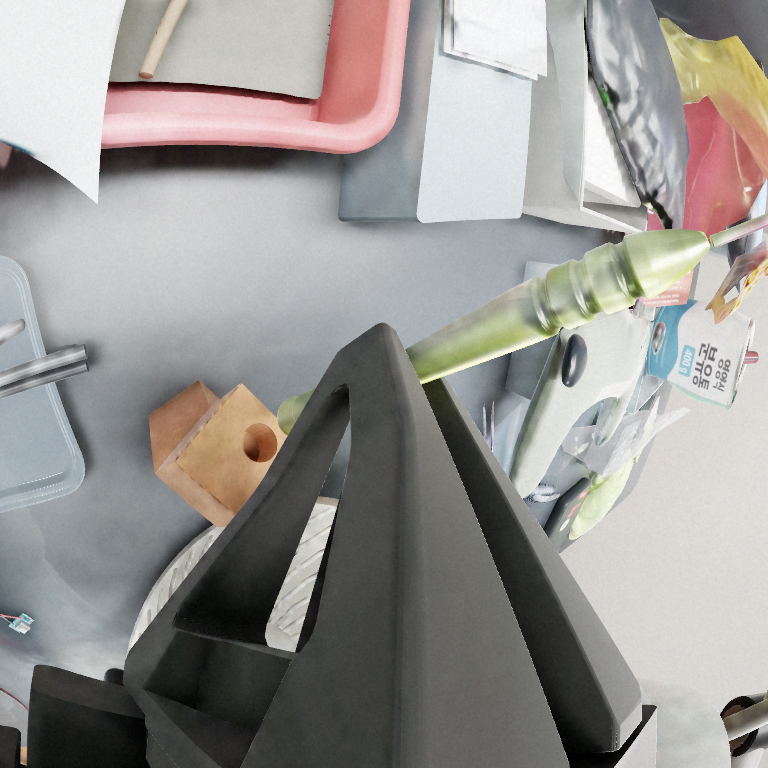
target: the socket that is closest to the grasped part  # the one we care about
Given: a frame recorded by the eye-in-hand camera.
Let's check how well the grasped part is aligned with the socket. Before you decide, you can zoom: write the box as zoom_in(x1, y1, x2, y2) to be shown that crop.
zoom_in(230, 360, 360, 490)
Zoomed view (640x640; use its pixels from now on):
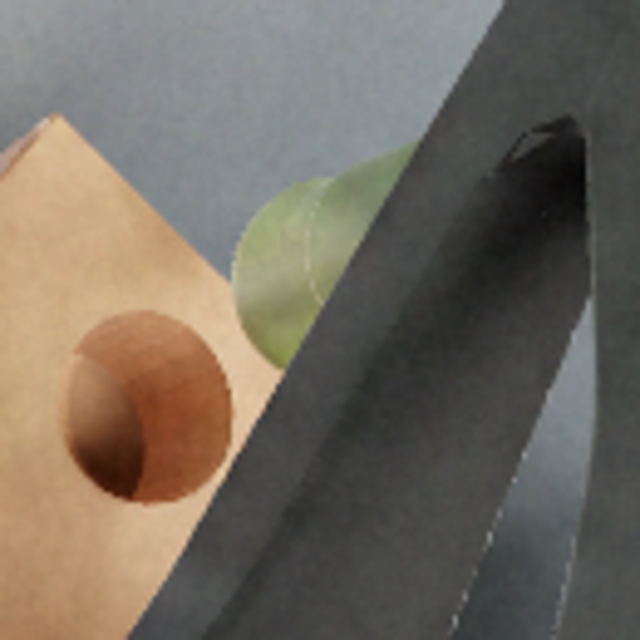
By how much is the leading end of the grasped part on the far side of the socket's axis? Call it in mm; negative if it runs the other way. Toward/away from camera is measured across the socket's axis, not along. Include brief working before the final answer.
Leading end at (304, 292), socket at (146, 406)
Gap along the axis ≈ 15.0 mm
Pushed straight in, it lands at (183, 347)
Its miss has a component of 58.0 px to the far side
Scale that way ≈ 14.45 px/mm
Offset = 58.0 / 14.45 = 4.0 mm
Answer: +4.0
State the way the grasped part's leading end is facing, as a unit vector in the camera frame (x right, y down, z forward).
[-0.69, 0.29, 0.66]
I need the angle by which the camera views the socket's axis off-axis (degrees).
27
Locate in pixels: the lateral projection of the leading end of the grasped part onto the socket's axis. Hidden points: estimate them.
(264, 356)
